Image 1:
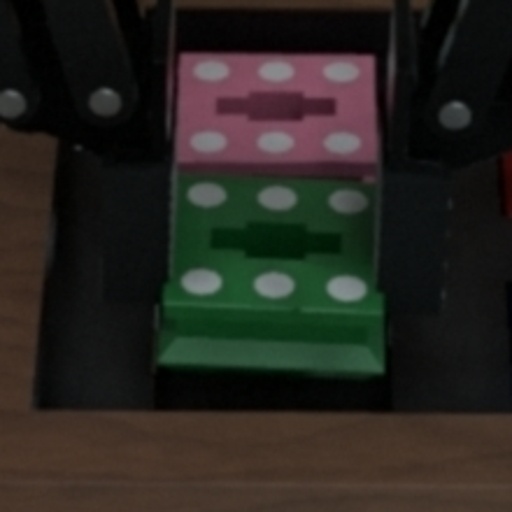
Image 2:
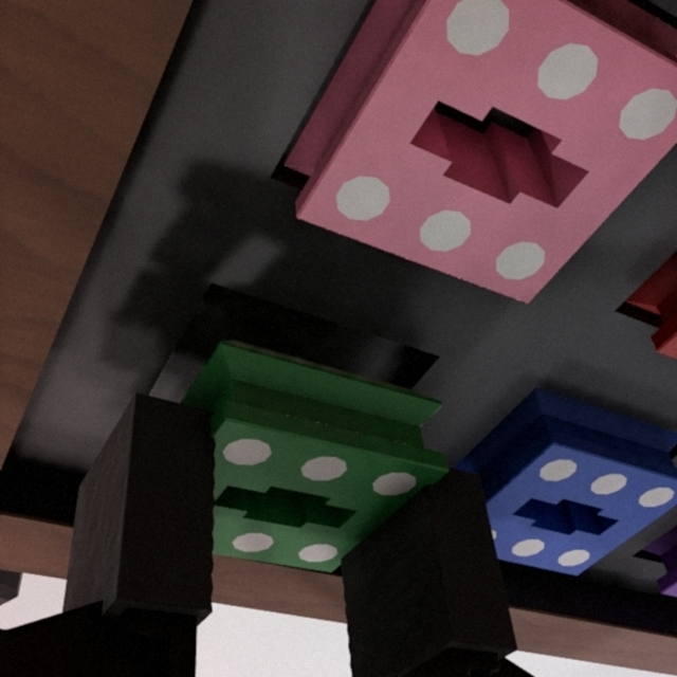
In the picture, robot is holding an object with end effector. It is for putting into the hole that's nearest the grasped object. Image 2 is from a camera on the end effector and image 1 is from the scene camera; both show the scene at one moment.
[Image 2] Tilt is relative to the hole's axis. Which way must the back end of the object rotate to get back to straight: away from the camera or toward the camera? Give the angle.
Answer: Toward the camera, 3.6°
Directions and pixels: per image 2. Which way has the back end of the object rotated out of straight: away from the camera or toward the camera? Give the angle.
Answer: Away from the camera, 3.6°
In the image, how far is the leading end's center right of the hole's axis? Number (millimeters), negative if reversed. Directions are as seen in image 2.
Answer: 0.3
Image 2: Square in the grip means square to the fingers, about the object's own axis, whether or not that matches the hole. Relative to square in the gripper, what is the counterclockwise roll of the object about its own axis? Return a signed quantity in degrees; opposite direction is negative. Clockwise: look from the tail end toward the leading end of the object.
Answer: -0.2
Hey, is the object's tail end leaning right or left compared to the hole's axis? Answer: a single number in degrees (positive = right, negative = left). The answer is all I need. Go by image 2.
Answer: 0.5
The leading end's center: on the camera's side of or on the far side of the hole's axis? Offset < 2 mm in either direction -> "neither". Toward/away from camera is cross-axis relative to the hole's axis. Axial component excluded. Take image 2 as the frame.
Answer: neither
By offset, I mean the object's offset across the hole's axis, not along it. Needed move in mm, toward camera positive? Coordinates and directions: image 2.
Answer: -0.8 mm
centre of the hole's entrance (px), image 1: [272, 348]
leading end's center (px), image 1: [272, 315]
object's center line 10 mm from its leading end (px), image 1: [275, 247]
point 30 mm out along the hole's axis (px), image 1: [273, 134]
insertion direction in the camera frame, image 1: [-0.01, 0.80, 0.59]
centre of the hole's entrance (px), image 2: [277, 398]
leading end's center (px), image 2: [281, 421]
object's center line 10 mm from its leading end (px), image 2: [285, 499]
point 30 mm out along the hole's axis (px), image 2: [288, 647]
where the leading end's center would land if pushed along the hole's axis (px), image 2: [280, 394]
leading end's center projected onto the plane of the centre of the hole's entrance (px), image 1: [272, 343]
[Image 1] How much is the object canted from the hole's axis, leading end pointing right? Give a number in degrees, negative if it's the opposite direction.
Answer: -2.1
